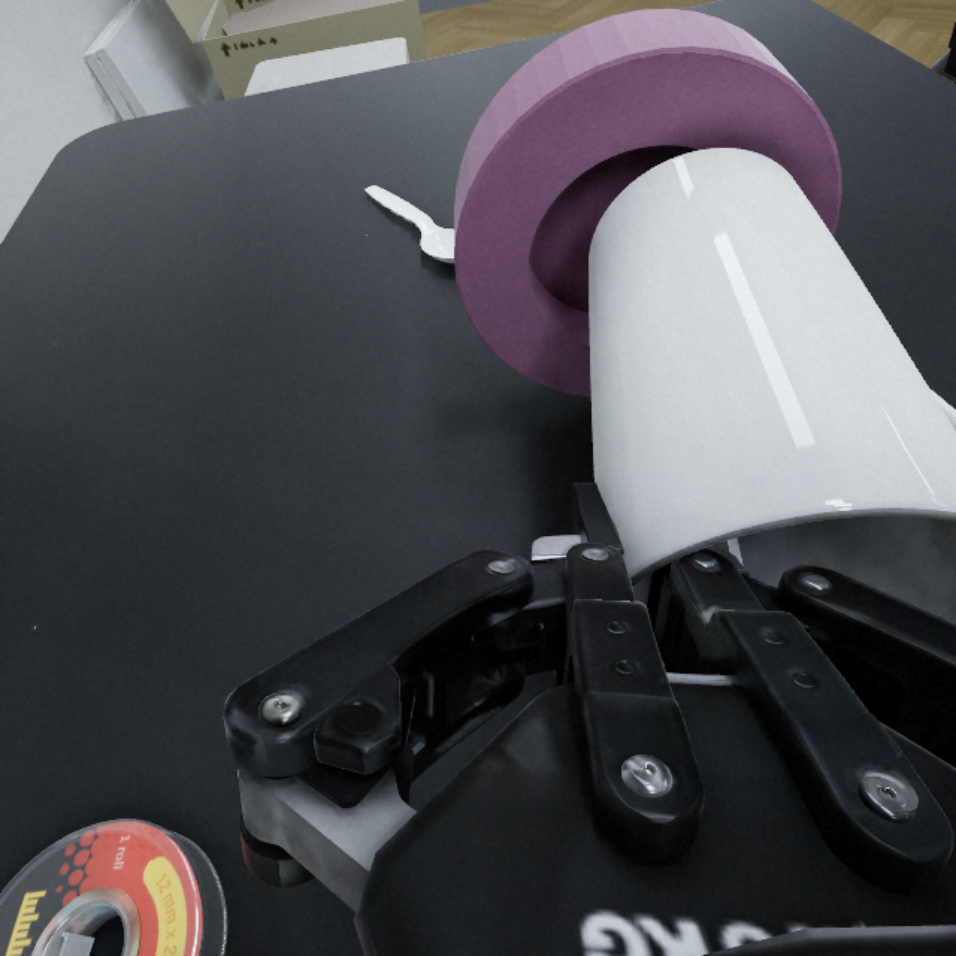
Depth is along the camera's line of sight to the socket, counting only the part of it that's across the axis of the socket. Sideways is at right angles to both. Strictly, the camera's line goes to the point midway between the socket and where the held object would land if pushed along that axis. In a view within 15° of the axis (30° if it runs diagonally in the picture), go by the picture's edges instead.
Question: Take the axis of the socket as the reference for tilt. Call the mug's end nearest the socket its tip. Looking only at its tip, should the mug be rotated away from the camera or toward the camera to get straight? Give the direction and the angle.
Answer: Away from the camera, 4°
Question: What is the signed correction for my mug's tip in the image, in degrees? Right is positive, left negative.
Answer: -4°
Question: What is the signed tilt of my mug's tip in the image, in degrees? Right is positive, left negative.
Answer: 4°
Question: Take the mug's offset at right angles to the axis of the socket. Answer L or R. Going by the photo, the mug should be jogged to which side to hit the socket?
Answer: L
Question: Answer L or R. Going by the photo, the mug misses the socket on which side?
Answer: R
